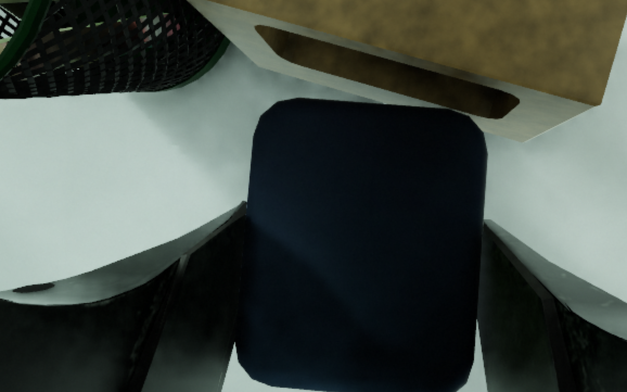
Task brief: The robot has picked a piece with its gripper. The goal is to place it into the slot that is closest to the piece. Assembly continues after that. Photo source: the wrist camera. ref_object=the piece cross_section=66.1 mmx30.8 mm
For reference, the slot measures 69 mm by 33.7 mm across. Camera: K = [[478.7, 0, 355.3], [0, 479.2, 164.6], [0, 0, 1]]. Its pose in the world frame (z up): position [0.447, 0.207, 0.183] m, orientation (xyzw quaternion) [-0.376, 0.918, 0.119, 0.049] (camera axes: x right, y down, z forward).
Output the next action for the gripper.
Tilt the piece's back end 13° left, pivoting on its leading end. Twist it 5° counterclockwise, as seen from its back end. Move the piece 14.9 mm towards the camera. Then push it straight in.
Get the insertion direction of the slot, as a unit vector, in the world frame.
[0.46, -0.85, -0.27]
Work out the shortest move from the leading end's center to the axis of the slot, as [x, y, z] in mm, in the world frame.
[-0.1, -4.6, 14.2]
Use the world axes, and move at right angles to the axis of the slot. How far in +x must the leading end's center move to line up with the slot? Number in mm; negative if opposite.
-0.1
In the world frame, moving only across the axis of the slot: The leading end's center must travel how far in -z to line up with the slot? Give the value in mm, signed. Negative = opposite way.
-14.2
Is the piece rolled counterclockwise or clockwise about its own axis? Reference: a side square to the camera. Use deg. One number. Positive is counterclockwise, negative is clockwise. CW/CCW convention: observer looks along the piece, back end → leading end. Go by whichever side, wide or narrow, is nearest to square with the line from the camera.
0
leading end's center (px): (372, 108)
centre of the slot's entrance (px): (384, 75)
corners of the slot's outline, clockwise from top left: (246, 20), (526, 97), (498, 121), (281, 60)
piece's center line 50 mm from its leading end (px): (359, 275)
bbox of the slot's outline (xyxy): [246, 20, 526, 121]
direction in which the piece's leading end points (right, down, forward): [0.08, -1.00, 0.05]
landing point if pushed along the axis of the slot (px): (379, 86)
